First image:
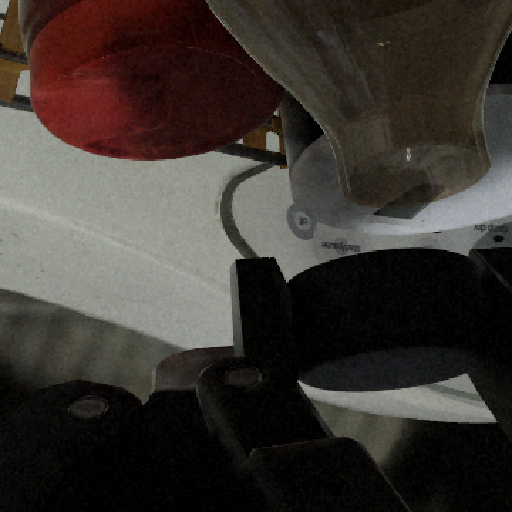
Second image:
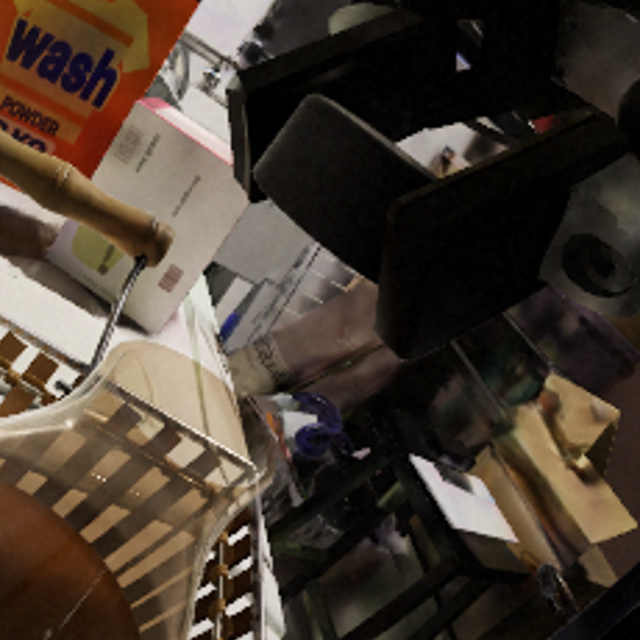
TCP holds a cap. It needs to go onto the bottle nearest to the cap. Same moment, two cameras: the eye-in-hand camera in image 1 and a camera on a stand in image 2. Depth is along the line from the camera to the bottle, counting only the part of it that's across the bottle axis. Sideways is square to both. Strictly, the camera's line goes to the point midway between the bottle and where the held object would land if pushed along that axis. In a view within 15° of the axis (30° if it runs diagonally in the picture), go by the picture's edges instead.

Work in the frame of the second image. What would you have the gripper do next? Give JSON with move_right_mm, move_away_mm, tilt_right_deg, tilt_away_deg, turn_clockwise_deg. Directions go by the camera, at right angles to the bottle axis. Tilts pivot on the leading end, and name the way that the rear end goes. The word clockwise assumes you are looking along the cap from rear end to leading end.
{"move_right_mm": 0.3, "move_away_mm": -20.2, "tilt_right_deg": 1, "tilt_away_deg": 1, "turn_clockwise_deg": 0}
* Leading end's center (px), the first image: [377, 282]
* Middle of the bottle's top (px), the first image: [414, 177]
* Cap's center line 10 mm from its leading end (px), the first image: [386, 345]
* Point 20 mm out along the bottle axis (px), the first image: [432, 283]
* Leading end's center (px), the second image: [339, 233]
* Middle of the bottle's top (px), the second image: [193, 413]
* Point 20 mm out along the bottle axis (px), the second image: [296, 292]
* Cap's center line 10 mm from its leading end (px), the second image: [381, 174]
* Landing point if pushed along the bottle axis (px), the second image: [234, 364]
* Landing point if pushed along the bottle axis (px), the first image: [357, 138]
